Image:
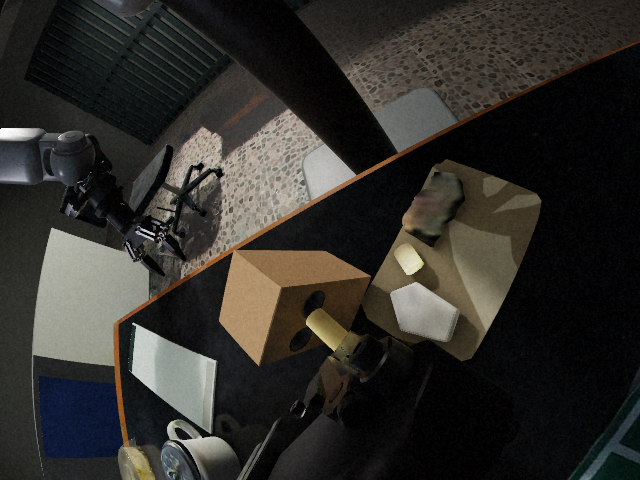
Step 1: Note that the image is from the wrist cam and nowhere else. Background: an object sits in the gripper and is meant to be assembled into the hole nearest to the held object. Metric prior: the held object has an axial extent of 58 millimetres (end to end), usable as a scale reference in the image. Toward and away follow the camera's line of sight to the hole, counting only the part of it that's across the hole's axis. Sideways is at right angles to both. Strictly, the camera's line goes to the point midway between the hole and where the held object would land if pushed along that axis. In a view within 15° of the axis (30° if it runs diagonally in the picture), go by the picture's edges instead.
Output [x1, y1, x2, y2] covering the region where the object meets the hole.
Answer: [270, 270, 370, 370]
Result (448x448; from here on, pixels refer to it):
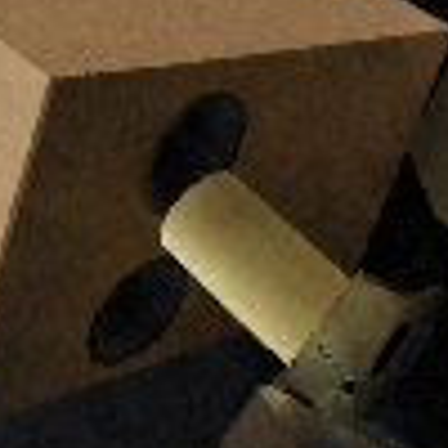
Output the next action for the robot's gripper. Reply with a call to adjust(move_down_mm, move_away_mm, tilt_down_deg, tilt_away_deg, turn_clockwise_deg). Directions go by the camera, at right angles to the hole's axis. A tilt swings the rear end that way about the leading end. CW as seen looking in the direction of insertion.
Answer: adjust(-5.9, 0.7, -6, -4, 0)
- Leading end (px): (199, 210)
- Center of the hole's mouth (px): (194, 154)
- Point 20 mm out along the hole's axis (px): (297, 228)
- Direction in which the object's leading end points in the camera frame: [-0.66, -0.48, 0.58]
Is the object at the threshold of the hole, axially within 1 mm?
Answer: No
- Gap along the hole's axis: 6 mm
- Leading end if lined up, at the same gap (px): (226, 178)
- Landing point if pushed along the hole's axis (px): (167, 186)
